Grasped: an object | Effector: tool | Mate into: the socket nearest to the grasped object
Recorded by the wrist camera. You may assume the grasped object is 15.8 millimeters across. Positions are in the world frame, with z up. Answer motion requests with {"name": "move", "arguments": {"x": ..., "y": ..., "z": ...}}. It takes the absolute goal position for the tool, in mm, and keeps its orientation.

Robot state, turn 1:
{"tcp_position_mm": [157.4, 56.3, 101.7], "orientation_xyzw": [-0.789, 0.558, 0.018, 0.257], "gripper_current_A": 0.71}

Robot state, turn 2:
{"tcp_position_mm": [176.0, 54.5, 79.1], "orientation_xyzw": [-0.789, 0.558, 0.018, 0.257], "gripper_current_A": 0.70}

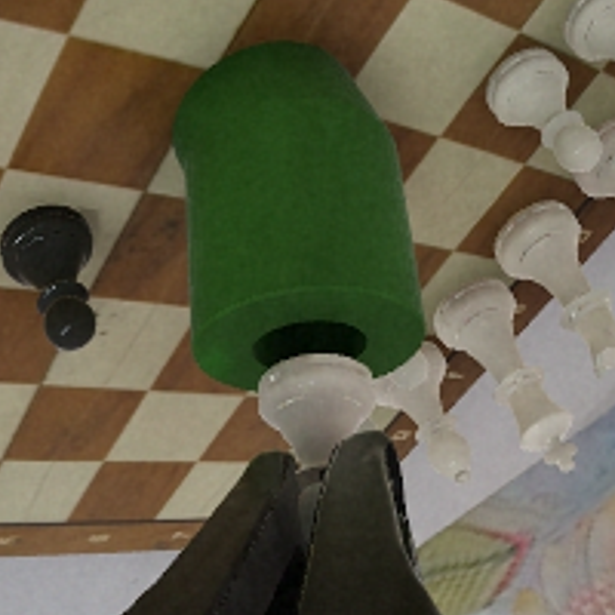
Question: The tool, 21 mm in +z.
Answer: {"name": "move", "arguments": {"x": 176.0, "y": 54.5, "z": 100.1}}
